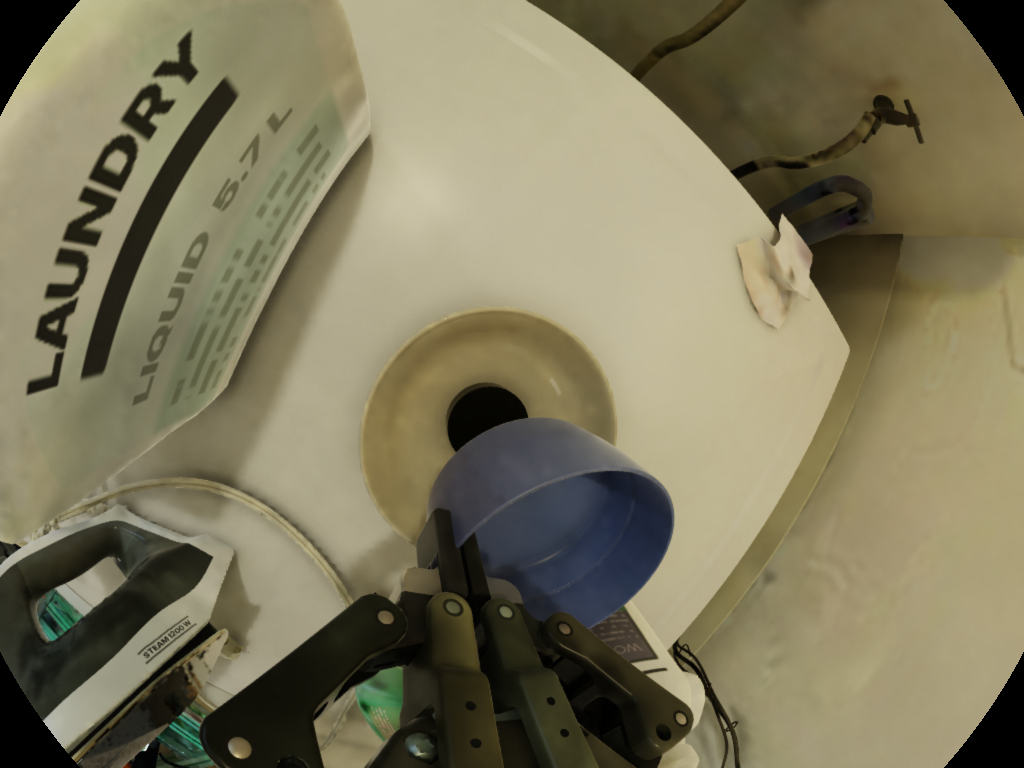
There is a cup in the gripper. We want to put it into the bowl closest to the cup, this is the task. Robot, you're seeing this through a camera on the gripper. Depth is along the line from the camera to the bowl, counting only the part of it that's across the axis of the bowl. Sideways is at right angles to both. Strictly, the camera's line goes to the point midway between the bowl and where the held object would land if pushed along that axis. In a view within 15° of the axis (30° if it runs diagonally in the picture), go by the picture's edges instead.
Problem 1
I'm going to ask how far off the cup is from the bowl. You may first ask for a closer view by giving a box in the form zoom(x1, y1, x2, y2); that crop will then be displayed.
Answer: zoom(190, 150, 750, 710)
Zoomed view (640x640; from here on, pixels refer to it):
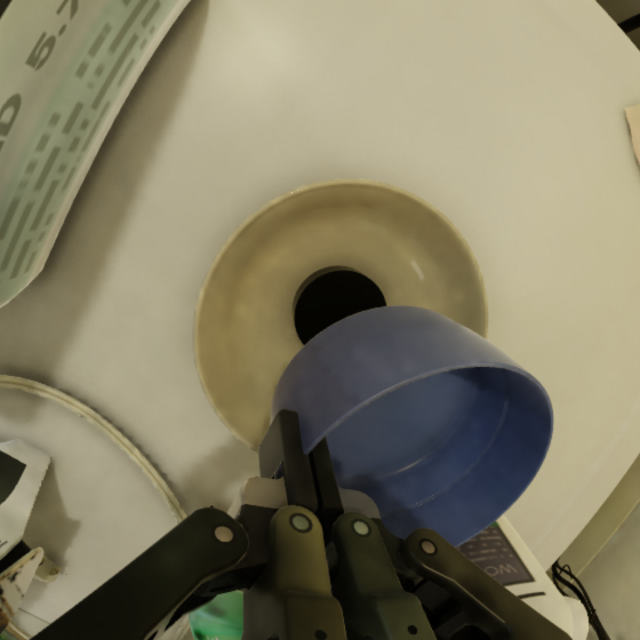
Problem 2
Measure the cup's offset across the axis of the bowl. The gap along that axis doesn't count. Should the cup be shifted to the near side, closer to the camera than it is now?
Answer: Yes
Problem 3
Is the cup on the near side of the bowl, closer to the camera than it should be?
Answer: No
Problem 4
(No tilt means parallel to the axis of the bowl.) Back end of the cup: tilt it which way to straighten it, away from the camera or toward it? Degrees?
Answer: Toward the camera, 11.9°
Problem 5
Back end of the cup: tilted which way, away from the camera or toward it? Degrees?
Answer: Away from the camera, 11.9°
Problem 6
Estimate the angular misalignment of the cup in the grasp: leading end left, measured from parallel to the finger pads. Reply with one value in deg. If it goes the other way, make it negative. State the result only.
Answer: 2.5
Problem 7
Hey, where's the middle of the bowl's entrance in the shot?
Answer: (350, 341)
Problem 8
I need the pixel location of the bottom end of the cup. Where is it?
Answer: (379, 401)
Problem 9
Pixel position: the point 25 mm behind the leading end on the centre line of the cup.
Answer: (402, 438)
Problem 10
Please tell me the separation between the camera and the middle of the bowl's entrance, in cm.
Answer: 20.3 cm
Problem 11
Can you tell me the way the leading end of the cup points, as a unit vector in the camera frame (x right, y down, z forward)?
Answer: [-0.33, -0.35, 0.88]
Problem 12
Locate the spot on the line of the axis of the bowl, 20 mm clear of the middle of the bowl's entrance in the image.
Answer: (361, 357)
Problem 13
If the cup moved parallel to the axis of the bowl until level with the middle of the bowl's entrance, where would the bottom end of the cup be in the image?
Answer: (369, 384)
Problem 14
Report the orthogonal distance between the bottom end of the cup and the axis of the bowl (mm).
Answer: 24 mm
